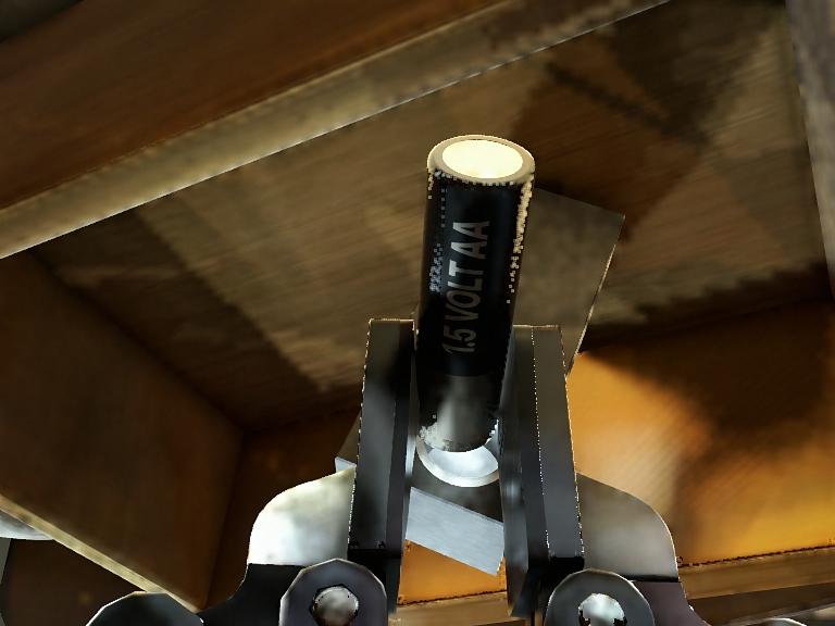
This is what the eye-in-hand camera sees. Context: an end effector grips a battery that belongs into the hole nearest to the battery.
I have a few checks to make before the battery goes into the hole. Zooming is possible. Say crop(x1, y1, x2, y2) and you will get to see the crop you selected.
crop(230, 160, 690, 620)
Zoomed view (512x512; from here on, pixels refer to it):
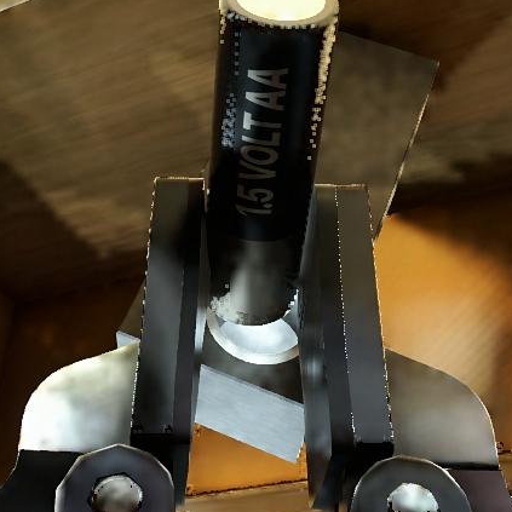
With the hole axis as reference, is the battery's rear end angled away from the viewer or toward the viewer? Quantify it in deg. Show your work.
Leading end at (247, 298)
30 mm back along its center line: (265, 138)
If it were straight, that would be at (262, 182)
The difference has a component of 47.8 px away from the viewer
At about 6.28 px/mm, that's 47.8 / 6.28 = 7.6 mm
Its rear end leans asin(7.6 / 30) = 15° that way, so its leading end points toward the viewer
Answer: away, 15 deg
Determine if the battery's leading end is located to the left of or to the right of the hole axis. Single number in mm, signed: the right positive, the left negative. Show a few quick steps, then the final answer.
Leading end at (247, 298), hole at (263, 310)
Gap along the axis ≈ 3.8 mm
Pushed straight in, it lands at (246, 310)
Its miss has a component of 16.7 px to the left
Scale that way ≈ 6.54 px/mm
Offset = 16.7 / 6.54 = 2.6 mm
Answer: -2.6
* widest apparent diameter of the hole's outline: 97 px
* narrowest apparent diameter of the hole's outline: 85 px
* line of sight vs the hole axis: 28 deg
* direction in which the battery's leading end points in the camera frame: [-0.05, 0.78, 0.63]
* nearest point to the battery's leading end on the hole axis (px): (265, 298)
